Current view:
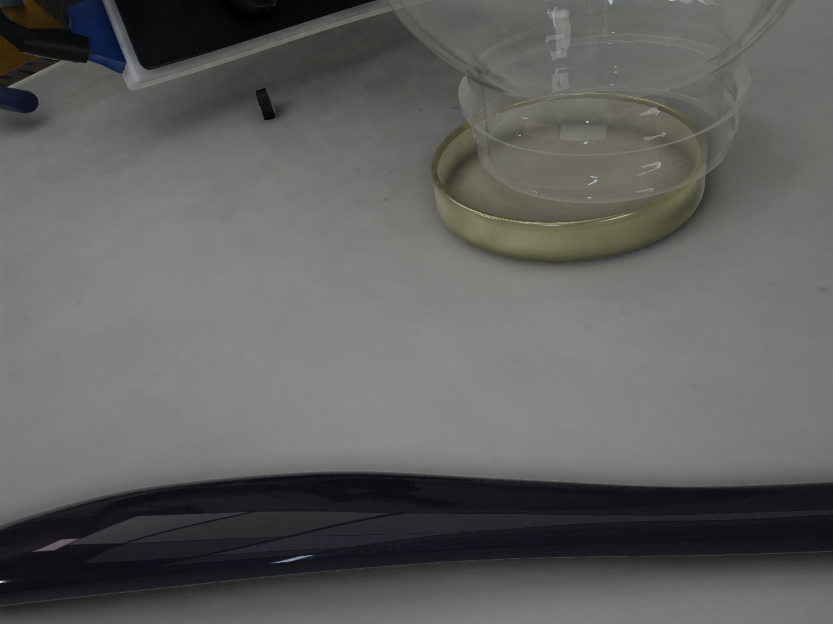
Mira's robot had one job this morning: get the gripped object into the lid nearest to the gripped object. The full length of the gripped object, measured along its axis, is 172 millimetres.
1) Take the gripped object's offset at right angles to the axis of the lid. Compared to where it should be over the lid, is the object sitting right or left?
right

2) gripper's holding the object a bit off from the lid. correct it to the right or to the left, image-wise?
to the left

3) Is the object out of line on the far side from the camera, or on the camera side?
On the camera side, 3.4 mm.
